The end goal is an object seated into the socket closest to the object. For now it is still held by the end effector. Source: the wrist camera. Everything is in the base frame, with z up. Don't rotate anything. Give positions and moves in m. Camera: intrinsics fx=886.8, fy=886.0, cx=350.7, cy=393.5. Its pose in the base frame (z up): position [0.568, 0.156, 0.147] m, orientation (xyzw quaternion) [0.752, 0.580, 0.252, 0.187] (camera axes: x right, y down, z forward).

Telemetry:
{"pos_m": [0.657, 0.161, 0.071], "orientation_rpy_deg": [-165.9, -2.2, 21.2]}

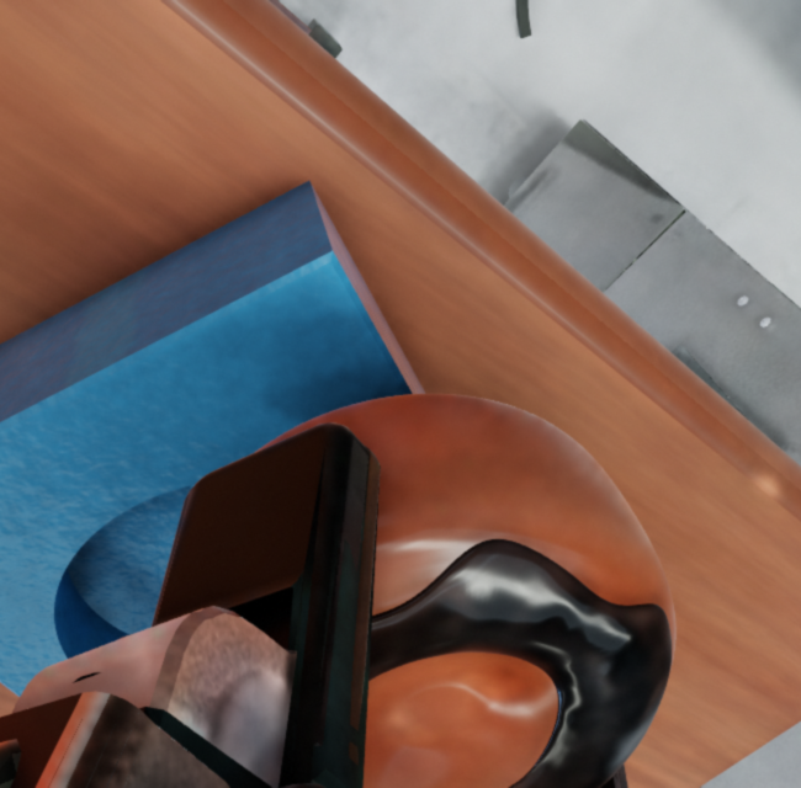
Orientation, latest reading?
[-165.9, -2.2, 21.2]

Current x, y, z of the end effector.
[0.657, 0.161, 0.071]

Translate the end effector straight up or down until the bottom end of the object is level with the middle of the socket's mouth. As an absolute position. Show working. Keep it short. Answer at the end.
Now at [0.657, 0.161, 0.071]
Move by [0.000, 0.000, -0.024]
x: 0.657 + 0.000 = 0.657
y: 0.161 + 0.000 = 0.161
z: 0.071 - 0.024 = 0.047
Final answer: [0.657, 0.161, 0.047]

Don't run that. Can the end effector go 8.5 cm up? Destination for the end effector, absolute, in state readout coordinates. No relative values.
[0.657, 0.161, 0.156]
